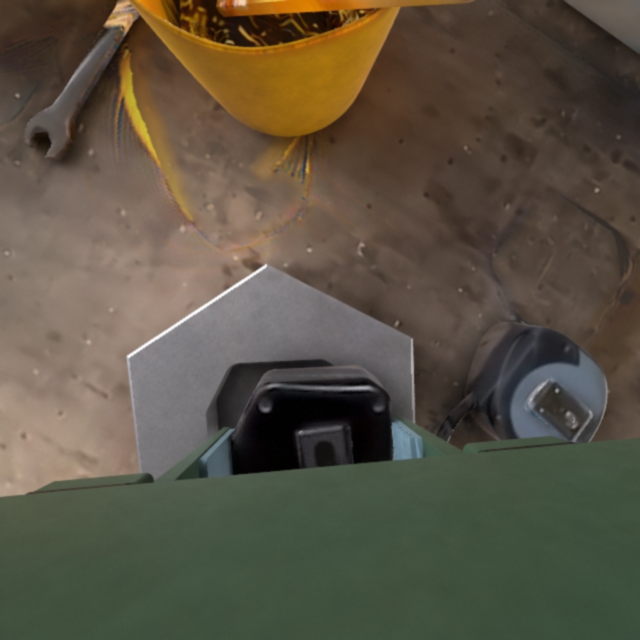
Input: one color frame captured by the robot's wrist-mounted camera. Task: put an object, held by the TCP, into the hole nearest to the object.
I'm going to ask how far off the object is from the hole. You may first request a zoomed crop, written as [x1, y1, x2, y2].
[200, 260, 520, 580]
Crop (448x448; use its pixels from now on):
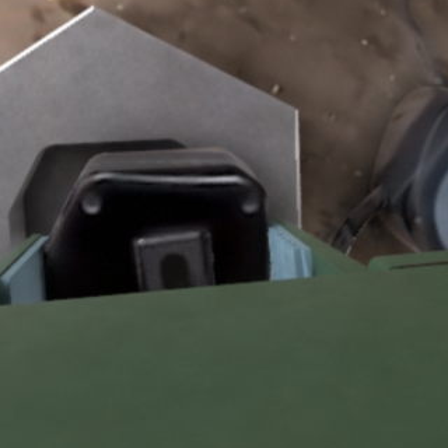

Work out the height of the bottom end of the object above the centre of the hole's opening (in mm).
2.0

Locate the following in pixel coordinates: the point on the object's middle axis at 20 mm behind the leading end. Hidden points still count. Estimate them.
[158, 265]

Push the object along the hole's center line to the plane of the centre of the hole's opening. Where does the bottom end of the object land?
[157, 237]

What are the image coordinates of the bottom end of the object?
[157, 239]

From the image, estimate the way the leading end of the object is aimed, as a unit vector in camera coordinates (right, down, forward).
[-0.05, -0.09, 1.00]

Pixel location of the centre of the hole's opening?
[109, 233]

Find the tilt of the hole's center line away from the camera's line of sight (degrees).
24

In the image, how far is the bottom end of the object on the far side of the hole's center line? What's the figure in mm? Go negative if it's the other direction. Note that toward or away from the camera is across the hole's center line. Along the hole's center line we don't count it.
0.7

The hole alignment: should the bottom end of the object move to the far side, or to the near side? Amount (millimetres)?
0.7 mm to the near side

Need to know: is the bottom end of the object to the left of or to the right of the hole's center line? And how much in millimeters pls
18.4 mm right
